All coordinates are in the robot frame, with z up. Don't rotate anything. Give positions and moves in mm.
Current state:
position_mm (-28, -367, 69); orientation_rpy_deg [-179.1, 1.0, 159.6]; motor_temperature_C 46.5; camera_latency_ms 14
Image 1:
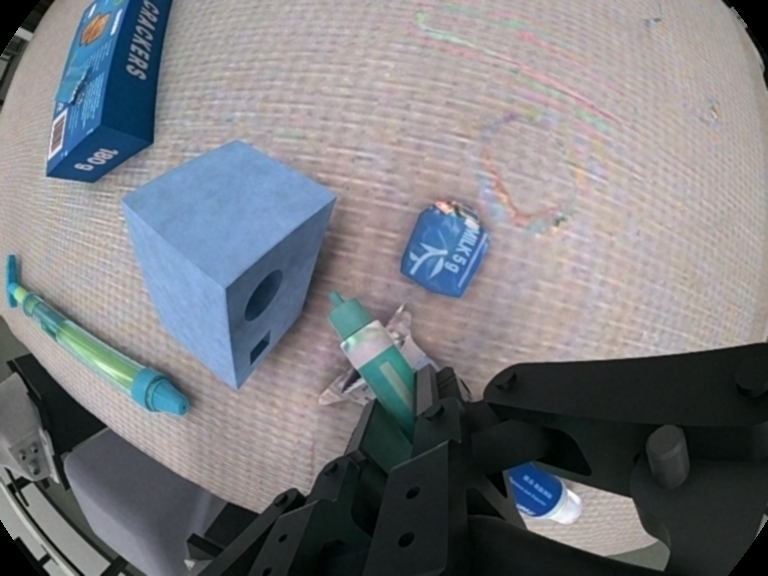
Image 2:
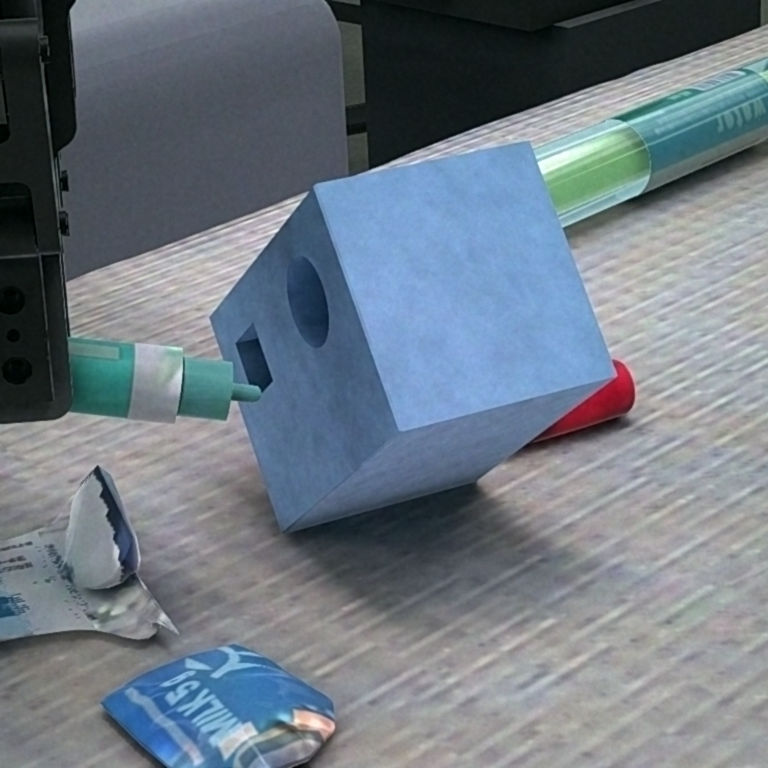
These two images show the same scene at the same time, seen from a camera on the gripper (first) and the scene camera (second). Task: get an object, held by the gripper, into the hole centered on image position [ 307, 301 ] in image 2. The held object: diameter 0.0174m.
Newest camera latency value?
14 ms
